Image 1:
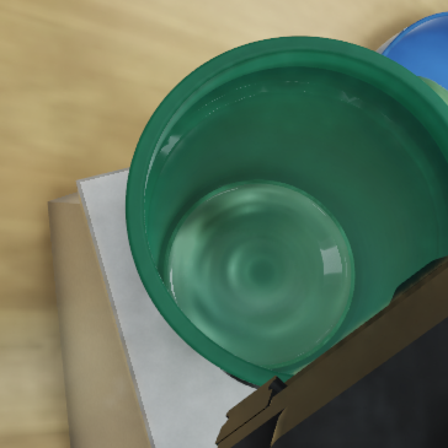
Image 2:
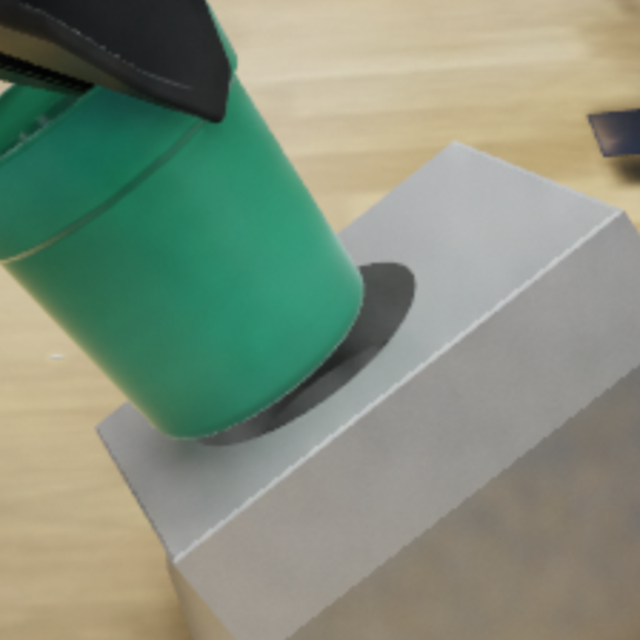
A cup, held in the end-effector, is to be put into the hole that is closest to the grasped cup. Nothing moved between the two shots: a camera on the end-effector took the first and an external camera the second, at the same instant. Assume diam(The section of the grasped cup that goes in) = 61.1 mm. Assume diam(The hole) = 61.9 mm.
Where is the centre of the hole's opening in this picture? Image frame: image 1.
(289, 285)

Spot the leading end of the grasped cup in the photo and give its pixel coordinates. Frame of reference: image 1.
(261, 272)

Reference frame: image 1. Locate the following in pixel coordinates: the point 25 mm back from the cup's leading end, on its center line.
(275, 256)

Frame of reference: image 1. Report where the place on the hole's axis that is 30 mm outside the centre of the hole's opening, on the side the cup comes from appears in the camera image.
(311, 270)

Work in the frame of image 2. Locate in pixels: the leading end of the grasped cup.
(264, 361)

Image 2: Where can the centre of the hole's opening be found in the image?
(298, 352)

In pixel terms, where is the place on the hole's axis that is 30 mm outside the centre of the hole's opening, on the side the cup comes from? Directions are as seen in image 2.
(222, 251)

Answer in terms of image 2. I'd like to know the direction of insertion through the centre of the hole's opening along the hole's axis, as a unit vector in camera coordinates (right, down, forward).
[0.60, 0.72, 0.34]

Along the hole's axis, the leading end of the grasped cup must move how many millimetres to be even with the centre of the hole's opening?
0.9 mm

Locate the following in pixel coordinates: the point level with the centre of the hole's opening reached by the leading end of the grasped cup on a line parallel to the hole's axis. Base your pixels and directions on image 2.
(267, 364)

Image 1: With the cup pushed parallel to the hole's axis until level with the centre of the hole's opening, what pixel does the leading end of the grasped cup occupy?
(261, 273)

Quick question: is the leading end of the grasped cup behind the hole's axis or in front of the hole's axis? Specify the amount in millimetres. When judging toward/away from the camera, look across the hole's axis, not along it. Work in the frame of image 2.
Behind, 5.6 mm

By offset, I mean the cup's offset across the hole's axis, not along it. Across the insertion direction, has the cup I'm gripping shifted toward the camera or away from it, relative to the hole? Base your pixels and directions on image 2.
It has shifted away from the camera.

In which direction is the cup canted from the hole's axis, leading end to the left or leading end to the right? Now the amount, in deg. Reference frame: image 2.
0 degrees

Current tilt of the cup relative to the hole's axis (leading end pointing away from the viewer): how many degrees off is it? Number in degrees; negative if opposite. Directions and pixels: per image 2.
-2

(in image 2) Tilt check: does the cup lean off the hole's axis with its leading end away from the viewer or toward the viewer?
Toward
